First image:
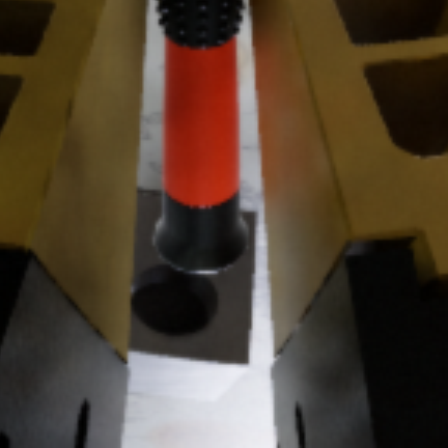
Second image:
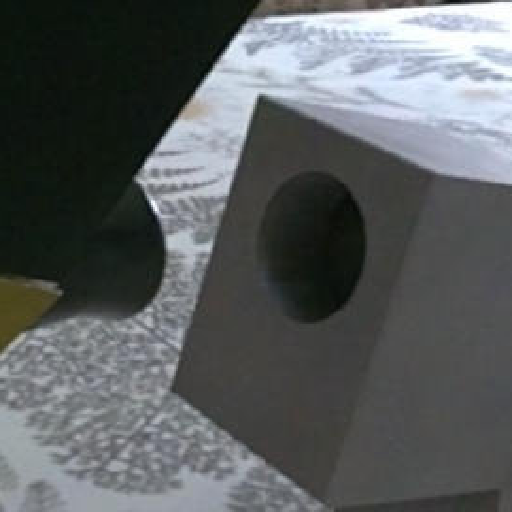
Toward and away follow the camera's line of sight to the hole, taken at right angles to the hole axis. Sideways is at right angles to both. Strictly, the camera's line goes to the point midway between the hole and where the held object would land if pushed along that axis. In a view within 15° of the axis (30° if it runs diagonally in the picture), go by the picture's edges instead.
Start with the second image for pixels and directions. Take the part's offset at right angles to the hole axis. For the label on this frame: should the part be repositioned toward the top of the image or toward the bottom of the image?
Top

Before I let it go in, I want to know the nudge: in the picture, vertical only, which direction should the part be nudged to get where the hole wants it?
Up

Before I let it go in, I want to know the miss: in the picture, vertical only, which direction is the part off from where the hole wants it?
Down

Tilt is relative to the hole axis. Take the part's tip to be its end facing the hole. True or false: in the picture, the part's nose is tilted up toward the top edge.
True

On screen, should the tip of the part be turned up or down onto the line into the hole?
down

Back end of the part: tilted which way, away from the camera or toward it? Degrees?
Toward the camera, 8°

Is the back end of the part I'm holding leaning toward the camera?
Yes.
